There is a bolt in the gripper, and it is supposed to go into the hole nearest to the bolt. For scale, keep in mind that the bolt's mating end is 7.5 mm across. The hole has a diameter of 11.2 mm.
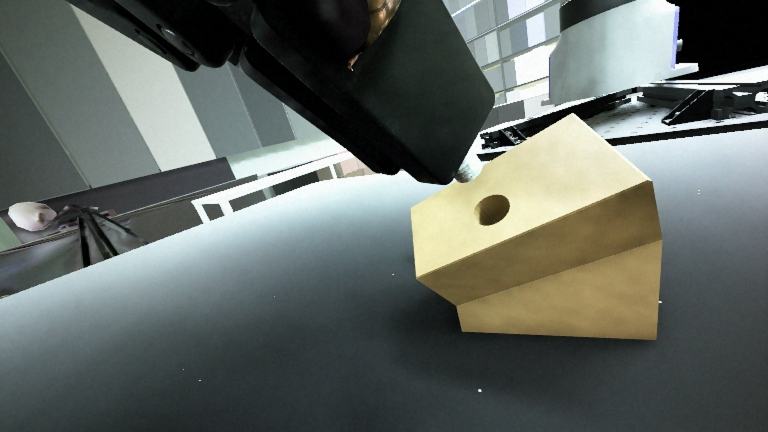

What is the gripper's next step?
Swing the bolt's back end 2° to the far side, pivoting on its leading end. Move the bolt 0.002 m left and 0.001 m to the far side. Then slide it straight in.
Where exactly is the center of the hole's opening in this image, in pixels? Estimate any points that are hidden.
(490, 209)
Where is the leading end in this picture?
(468, 170)
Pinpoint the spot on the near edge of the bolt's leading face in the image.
(474, 178)
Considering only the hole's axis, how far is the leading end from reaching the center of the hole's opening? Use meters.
0.018 m
